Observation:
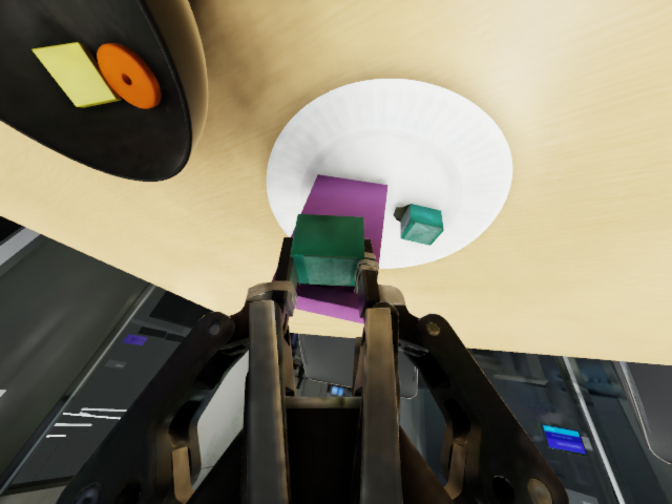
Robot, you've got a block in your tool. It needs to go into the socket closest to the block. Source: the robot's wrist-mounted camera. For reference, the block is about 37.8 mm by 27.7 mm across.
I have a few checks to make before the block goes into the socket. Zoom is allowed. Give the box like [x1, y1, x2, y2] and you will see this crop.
[260, 190, 380, 310]
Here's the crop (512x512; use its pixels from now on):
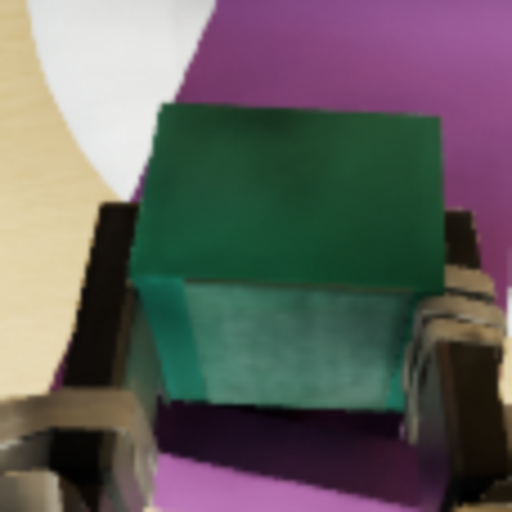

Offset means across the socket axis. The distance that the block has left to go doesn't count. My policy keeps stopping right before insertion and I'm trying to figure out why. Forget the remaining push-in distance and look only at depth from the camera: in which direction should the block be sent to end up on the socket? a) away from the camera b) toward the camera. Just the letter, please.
a

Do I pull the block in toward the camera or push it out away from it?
Push it out away from the camera, 2 mm.

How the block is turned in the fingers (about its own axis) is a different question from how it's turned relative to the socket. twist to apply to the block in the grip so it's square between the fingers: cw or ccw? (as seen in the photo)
ccw

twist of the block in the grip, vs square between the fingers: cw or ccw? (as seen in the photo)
cw

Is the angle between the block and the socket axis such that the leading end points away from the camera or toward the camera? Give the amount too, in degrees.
away, 4 degrees

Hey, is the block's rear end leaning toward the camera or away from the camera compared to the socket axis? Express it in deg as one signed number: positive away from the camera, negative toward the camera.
-4

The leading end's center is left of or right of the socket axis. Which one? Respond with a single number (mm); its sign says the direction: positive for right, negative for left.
0

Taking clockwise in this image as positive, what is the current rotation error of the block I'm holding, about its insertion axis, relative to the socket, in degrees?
-10°

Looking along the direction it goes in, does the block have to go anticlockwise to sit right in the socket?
No
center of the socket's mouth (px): (291, 331)
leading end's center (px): (292, 330)
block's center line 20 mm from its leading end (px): (292, 268)
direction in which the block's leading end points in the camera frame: [-0.03, 0.51, 0.86]
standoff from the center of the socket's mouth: 3 mm
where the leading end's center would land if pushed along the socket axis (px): (292, 341)
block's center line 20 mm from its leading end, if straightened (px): (290, 260)
